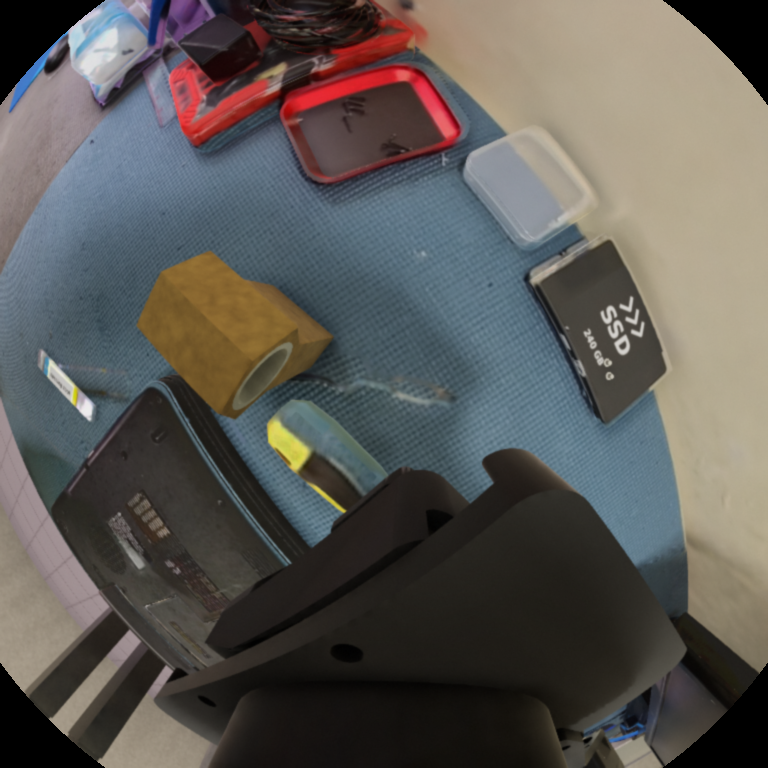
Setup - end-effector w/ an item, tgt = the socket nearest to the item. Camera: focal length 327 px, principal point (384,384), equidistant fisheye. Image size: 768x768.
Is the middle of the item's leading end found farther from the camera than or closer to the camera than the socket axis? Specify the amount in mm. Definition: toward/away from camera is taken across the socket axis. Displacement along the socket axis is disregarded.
Farther, 5.2 mm

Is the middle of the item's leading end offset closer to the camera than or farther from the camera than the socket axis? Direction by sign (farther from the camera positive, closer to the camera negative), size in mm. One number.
5.2

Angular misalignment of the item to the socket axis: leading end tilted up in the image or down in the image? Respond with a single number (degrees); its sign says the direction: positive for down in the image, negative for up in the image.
-4

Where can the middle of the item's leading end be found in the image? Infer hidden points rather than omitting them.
(278,410)

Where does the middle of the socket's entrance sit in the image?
(263,376)

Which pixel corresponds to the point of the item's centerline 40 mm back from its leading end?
(354,483)

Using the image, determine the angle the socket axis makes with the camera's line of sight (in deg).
76°

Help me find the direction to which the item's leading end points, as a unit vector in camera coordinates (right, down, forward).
[-0.72, -0.69, -0.04]

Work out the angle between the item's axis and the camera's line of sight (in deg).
83°

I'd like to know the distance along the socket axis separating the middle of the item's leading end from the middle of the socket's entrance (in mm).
11.7 mm

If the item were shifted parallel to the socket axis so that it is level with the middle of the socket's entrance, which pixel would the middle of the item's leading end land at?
(255,390)

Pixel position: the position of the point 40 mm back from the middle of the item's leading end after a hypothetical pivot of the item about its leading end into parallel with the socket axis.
(359,478)

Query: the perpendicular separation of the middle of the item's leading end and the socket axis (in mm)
7.8 mm
